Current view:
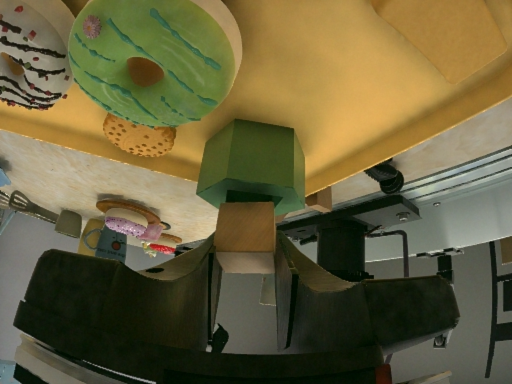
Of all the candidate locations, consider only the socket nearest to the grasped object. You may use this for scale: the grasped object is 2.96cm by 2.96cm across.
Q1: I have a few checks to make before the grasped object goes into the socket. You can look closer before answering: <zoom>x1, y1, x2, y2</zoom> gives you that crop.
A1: <zoom>180, 160, 340, 320</zoom>
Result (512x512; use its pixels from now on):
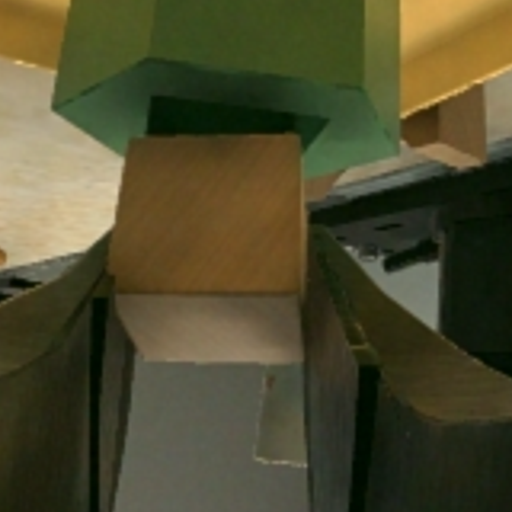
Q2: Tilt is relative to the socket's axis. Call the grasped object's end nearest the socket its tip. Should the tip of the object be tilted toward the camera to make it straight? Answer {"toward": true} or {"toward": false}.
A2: {"toward": true}
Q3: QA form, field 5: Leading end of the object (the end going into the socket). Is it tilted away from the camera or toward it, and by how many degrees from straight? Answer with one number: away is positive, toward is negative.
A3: 18.0°
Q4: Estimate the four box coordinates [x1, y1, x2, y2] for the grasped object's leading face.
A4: [126, 131, 306, 224]
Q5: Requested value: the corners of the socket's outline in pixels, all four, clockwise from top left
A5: [150, 94], [332, 118], [292, 168], [142, 149]
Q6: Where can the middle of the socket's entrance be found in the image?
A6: [229, 135]
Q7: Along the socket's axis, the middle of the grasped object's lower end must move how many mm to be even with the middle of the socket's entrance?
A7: 10.7 mm
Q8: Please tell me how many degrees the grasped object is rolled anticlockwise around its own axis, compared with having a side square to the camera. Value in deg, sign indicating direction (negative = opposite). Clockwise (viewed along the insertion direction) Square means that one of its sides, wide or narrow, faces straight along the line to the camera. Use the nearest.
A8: 9.2
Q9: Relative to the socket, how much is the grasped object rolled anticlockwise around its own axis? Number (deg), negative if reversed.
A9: 16.1
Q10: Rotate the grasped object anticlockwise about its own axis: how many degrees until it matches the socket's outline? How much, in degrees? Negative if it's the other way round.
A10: -16.1
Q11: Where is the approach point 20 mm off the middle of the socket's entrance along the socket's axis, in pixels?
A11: [220, 237]
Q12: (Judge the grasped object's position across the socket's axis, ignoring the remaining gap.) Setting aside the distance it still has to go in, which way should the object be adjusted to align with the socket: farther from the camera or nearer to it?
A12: Farther
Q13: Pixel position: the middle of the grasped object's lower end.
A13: [222, 182]
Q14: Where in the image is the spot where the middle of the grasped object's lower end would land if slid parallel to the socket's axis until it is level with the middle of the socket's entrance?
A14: [227, 127]
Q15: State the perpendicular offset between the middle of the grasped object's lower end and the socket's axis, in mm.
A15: 4.5 mm
